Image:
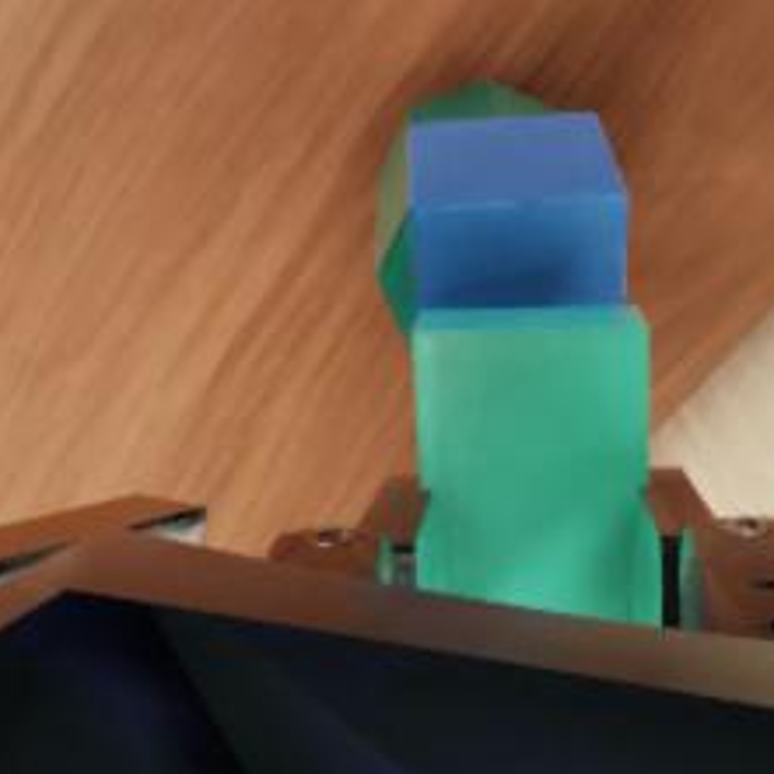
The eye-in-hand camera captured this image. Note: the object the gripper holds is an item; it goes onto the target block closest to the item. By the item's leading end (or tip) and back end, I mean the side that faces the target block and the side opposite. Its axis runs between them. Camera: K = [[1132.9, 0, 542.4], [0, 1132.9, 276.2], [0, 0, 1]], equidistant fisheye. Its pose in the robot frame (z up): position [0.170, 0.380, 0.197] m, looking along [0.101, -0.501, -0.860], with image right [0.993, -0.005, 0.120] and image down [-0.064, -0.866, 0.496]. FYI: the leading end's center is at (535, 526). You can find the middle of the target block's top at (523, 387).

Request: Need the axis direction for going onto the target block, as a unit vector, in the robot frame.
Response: [0.00, 0.00, -1.00]
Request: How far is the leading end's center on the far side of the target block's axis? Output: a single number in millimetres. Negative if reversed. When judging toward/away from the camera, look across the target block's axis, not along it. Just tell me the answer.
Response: +10.5
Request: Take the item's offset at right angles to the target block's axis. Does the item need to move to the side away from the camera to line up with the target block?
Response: No
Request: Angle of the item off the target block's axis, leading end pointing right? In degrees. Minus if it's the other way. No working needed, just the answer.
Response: +2.8
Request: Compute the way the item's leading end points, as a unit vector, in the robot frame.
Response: [0.10, -0.38, -0.92]
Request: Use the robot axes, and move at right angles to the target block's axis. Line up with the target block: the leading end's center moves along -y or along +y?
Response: +y
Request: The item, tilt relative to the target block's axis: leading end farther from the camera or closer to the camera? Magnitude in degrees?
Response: farther, 22.9°
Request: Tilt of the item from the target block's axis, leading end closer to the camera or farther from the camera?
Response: farther
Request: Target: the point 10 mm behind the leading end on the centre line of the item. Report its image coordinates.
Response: (535, 553)
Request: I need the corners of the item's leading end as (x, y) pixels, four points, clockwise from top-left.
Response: (422, 309), (636, 304), (636, 714), (444, 719)
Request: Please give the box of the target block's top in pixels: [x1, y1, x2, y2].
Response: [406, 192, 631, 547]
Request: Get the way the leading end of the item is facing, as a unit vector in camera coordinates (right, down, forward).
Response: [-0.01, -0.14, 0.99]
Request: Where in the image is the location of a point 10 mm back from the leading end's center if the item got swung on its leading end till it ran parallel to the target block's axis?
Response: (543, 577)
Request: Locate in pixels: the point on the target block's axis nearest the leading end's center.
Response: (538, 466)
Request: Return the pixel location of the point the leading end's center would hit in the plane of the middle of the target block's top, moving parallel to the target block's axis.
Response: (521, 445)
